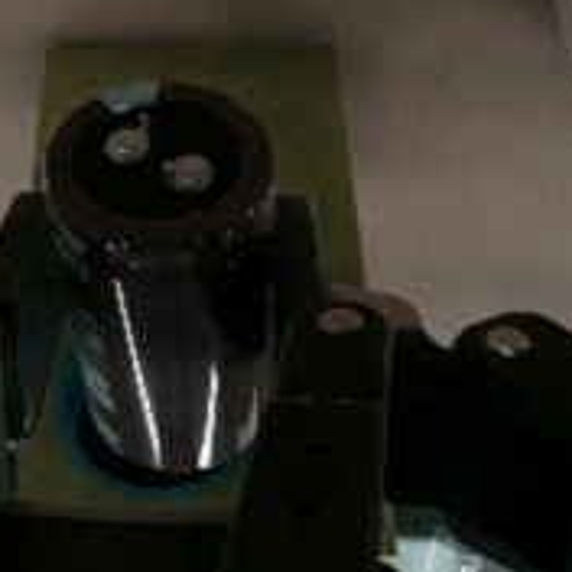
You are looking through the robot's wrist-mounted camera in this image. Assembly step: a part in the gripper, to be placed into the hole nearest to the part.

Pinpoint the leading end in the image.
(180, 397)
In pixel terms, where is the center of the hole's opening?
(159, 399)
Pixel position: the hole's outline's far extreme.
(148, 315)
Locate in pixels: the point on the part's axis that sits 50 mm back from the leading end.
(162, 207)
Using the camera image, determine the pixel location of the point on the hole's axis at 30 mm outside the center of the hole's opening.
(148, 333)
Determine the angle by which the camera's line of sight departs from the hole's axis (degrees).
20°
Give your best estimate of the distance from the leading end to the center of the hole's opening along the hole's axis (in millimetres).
3.1 mm
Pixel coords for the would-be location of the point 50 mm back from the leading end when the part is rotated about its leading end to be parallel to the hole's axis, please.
(166, 269)
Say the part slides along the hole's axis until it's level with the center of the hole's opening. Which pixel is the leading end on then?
(180, 402)
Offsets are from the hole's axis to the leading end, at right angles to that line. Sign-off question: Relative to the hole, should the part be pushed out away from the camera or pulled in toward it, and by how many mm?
Out away from the camera, 1.2 mm
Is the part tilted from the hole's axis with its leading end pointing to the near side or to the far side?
Near side
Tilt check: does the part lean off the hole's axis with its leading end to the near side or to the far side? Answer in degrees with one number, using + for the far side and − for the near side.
-12
